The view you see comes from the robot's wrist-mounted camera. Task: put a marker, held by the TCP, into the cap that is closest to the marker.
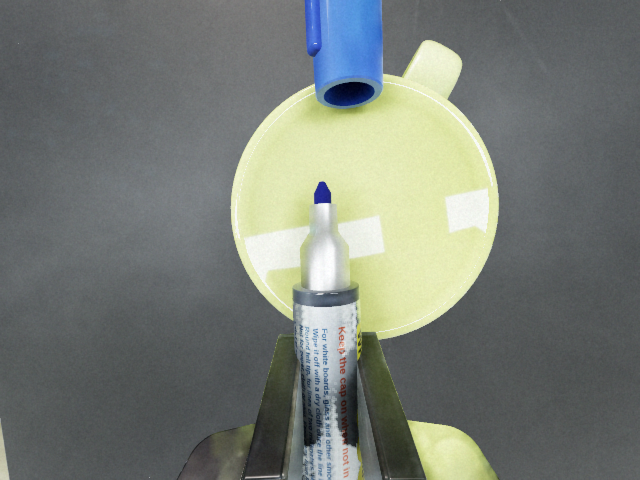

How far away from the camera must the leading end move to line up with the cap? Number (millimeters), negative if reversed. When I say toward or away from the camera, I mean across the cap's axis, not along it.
2.8
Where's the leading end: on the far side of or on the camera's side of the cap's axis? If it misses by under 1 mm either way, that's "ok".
Camera's side
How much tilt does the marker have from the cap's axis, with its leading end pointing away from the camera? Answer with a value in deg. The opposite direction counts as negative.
3
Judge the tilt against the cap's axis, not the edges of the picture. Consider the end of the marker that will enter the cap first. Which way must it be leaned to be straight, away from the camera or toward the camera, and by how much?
Toward the camera, 3°
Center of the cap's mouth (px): [348, 95]
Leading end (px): [322, 180]
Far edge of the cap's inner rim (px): [347, 105]
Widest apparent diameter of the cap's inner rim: 51 px
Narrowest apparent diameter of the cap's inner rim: 23 px
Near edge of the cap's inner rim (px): [349, 81]
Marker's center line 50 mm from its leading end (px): [328, 367]
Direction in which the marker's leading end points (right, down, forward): [-0.04, -1.00, -0.04]
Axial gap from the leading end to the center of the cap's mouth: 21.9 mm
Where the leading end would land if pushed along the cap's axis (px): [317, 92]
